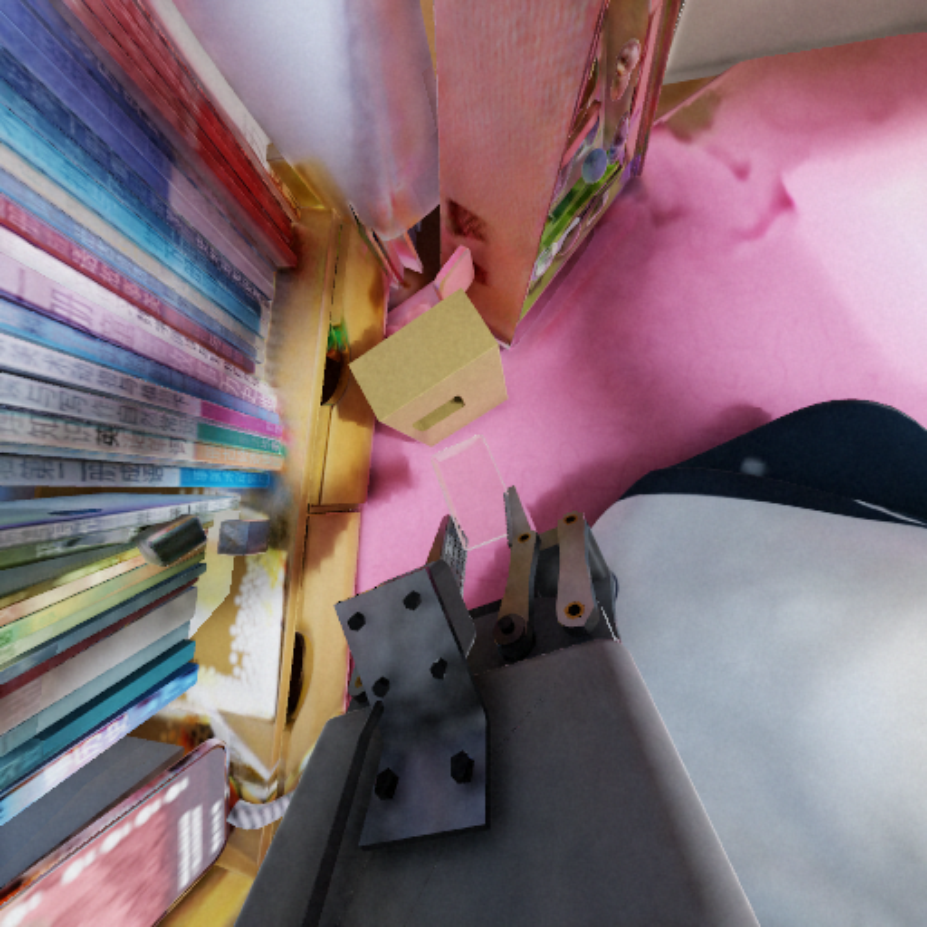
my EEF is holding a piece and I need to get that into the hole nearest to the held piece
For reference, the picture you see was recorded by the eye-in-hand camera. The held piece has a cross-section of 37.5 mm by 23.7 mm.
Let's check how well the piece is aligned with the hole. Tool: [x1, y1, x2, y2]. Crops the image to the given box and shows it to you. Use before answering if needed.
[330, 310, 590, 570]
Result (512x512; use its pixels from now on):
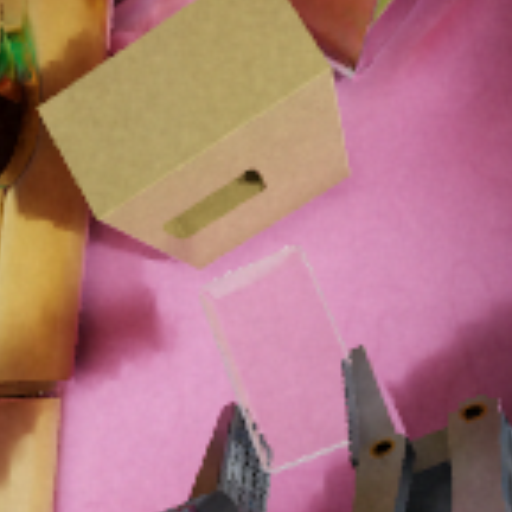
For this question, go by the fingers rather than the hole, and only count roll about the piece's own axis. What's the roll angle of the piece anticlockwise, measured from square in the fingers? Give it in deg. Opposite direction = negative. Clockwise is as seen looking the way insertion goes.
-8.4
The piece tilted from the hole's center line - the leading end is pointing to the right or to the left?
right
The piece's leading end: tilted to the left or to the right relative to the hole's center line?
right
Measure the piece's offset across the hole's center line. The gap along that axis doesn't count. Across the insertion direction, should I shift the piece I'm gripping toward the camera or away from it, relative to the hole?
I should shift it away from the camera.
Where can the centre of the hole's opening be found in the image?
[216, 206]
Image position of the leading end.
[252, 271]
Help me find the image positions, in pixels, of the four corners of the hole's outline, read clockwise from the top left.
[158, 227], [254, 165], [268, 186], [182, 242]
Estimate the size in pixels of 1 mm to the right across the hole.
2.7
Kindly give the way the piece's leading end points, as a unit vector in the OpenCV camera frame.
[-0.36, -0.89, 0.27]
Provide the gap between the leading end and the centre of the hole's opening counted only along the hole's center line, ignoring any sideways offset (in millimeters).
33.9
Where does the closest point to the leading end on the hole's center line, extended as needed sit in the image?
[260, 282]
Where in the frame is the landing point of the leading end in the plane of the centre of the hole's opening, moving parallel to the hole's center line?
[203, 187]
